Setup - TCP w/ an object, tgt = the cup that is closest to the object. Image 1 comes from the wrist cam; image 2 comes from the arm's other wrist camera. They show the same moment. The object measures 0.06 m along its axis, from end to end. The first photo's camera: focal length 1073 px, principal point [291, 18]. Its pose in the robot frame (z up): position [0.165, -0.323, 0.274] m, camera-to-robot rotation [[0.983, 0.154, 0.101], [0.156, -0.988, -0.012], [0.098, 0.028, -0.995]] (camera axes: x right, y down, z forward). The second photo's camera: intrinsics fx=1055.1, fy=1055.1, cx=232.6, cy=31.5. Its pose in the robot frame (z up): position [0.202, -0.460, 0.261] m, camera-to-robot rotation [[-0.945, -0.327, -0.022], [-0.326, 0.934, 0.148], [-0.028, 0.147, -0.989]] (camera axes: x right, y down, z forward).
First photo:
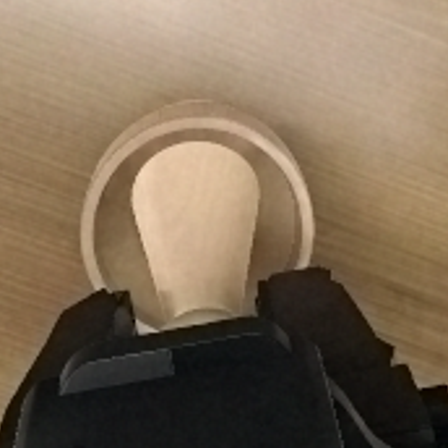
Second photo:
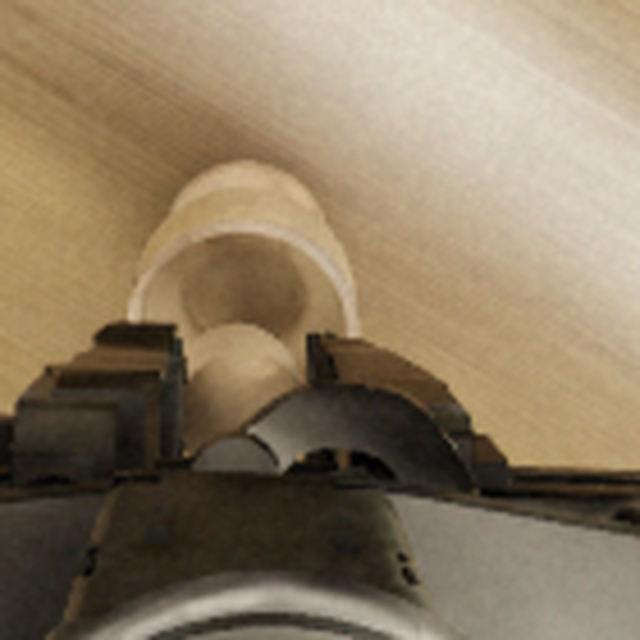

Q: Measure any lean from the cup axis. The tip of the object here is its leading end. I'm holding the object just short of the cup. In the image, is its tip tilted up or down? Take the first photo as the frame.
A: Up
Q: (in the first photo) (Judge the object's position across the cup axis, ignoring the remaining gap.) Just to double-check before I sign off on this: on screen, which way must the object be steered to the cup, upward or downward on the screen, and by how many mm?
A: Downward, 8.8 mm
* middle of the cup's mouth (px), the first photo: [198, 232]
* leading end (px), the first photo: [195, 195]
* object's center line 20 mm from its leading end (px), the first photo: [199, 258]
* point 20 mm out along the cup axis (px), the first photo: [199, 257]
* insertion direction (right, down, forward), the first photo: [-0.10, -0.03, 0.99]
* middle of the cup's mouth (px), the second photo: [242, 331]
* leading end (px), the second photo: [237, 388]
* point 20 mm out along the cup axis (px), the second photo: [240, 377]
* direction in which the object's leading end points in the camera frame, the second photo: [-0.02, 0.24, 0.97]
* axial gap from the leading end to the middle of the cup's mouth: 7.0 mm
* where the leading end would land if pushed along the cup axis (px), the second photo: [237, 372]
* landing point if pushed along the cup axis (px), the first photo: [195, 189]
